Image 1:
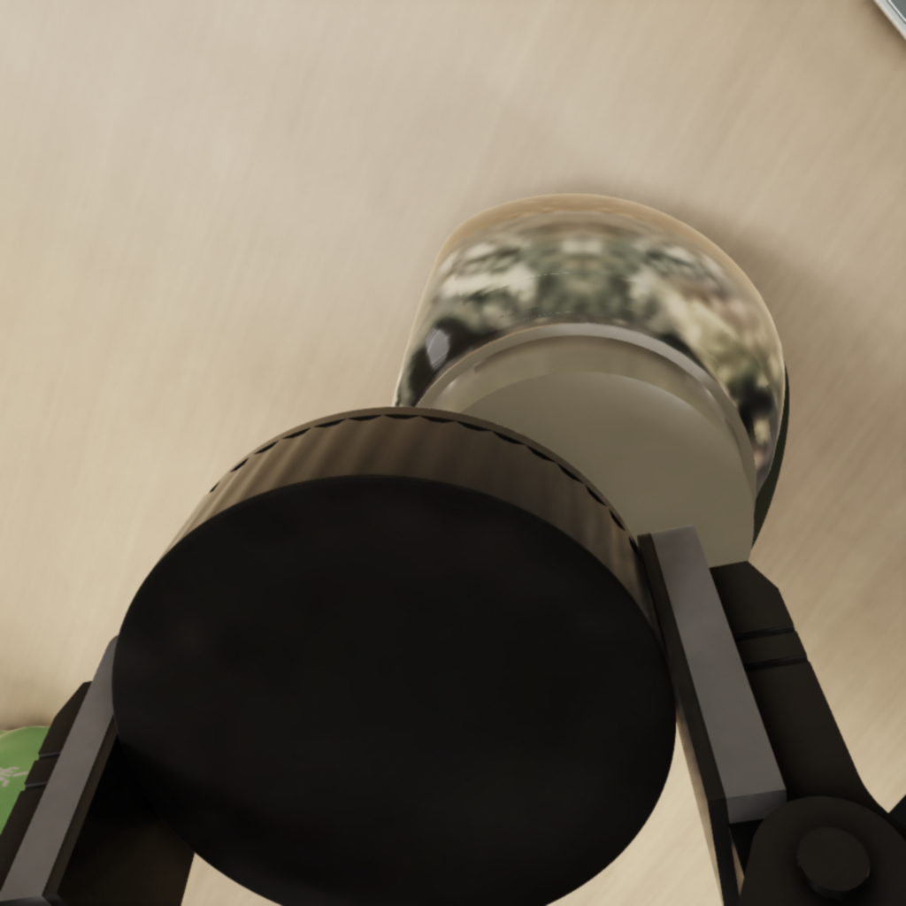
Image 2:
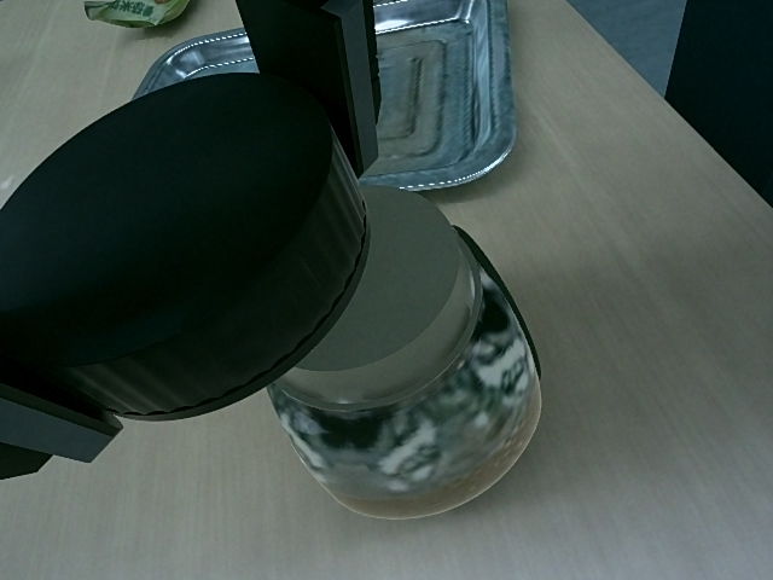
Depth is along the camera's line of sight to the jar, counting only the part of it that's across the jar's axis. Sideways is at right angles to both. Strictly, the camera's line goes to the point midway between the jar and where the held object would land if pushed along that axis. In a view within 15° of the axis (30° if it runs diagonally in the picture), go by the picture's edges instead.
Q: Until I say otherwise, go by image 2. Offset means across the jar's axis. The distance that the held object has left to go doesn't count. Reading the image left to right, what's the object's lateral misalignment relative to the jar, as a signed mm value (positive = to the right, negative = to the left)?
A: -23 mm
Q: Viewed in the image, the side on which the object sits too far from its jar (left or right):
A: Left
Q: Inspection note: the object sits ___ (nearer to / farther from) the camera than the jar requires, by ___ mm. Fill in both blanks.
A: Nearer to, 3 mm
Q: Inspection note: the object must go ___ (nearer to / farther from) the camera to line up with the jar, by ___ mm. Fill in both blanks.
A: Farther from, 3 mm
